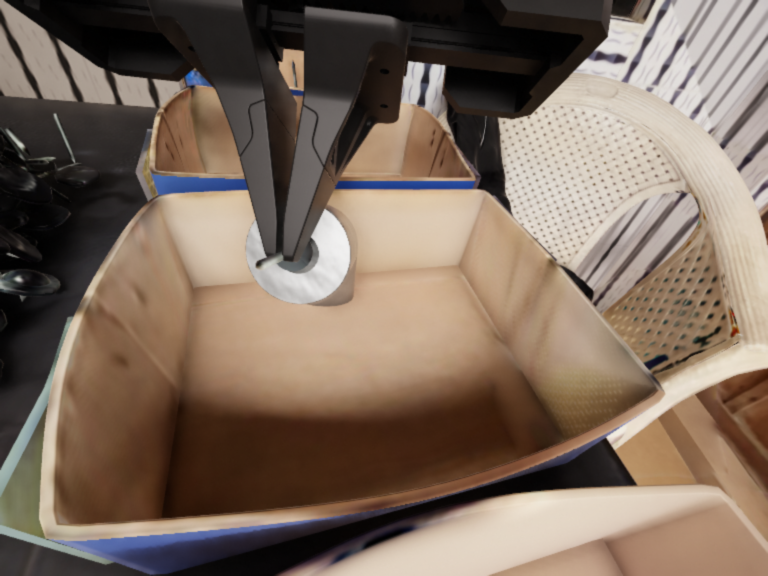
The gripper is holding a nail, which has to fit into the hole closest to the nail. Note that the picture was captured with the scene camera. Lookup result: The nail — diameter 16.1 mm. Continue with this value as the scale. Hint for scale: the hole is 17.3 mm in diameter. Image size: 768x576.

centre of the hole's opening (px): (298, 253)
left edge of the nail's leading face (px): (273, 251)
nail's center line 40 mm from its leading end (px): (258, 266)
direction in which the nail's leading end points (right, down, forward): [-0.01, -0.22, 0.98]
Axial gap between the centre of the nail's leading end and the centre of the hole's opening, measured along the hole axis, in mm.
Unclear when looking along the axis: about 0 to 5 mm. A side view would settle it.
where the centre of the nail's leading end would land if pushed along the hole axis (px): (294, 250)
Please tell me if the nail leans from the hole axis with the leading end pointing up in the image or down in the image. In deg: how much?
up, 1 degree
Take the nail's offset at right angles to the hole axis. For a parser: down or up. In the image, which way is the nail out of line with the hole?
up
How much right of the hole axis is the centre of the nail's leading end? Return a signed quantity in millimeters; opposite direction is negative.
-1.3
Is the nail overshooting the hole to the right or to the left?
left
